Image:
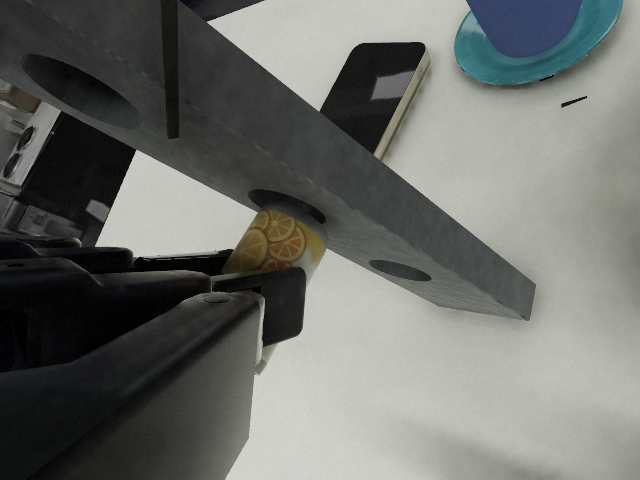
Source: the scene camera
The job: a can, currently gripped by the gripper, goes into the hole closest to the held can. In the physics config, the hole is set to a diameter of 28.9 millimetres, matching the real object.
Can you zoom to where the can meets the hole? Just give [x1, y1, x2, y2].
[230, 150, 410, 330]
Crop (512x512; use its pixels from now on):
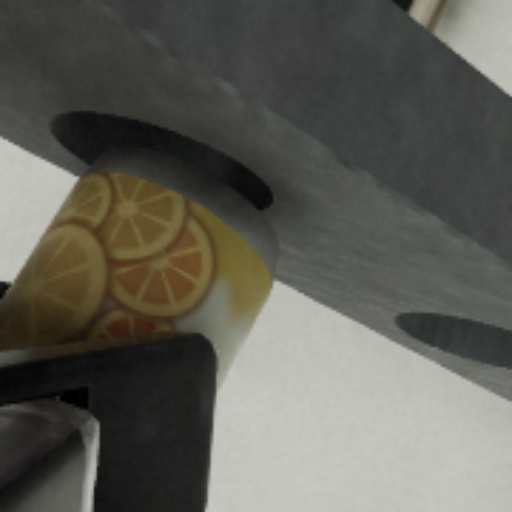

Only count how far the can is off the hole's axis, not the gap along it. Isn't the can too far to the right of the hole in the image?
Yes

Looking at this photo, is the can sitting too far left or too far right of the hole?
It's sitting too far right.

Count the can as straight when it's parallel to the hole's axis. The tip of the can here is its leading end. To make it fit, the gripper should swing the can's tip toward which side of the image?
Left

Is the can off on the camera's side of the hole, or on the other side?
the other side

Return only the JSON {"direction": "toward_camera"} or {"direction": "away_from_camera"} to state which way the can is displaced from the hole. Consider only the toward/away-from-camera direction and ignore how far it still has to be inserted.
{"direction": "away_from_camera"}

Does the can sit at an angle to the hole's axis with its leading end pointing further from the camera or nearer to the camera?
Further

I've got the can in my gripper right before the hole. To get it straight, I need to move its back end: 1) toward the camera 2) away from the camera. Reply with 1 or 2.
2

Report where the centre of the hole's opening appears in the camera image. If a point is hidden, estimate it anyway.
(161, 165)

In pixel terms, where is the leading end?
(188, 212)

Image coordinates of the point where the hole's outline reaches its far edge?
(153, 194)

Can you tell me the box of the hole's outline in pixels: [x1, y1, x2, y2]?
[49, 111, 272, 212]

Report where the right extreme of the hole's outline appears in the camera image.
(271, 204)

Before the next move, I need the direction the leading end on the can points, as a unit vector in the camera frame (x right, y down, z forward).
[0.43, -0.81, 0.41]

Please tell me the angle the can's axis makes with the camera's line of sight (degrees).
65.8

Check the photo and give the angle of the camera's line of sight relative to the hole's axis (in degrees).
73.8

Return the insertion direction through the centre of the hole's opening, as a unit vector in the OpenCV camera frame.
[0.30, -0.93, 0.23]

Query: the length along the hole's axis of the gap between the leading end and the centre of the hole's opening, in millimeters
3.5

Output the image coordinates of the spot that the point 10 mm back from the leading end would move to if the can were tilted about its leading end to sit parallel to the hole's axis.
(163, 286)

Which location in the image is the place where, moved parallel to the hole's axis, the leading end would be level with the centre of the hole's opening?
(197, 187)

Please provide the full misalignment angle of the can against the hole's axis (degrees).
14.3
